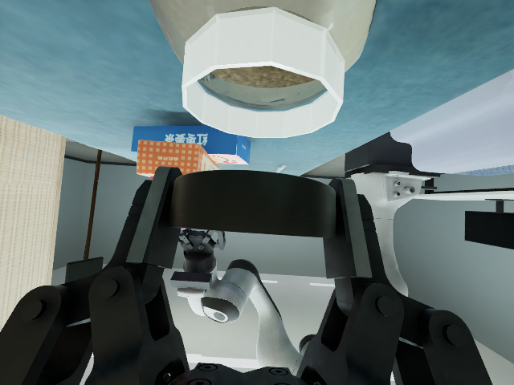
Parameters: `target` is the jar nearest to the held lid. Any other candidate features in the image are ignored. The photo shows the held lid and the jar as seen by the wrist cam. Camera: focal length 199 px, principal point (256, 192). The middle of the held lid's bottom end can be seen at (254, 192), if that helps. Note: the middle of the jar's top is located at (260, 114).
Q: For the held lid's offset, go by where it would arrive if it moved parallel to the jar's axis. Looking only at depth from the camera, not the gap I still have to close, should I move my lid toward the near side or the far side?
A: Toward the near side.
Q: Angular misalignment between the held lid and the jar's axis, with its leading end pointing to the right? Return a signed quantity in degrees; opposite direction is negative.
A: 0
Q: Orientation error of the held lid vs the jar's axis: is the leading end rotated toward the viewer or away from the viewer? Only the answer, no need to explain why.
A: away
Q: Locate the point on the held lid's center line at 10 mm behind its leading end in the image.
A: (253, 215)
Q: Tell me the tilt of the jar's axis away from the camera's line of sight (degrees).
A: 66
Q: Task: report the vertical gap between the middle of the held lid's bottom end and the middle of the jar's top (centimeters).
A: 3.0
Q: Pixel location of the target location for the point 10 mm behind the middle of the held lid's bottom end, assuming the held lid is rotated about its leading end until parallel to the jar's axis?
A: (253, 215)
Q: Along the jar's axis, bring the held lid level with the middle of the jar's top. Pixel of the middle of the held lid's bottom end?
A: (259, 124)
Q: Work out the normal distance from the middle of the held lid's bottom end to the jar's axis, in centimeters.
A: 1.1
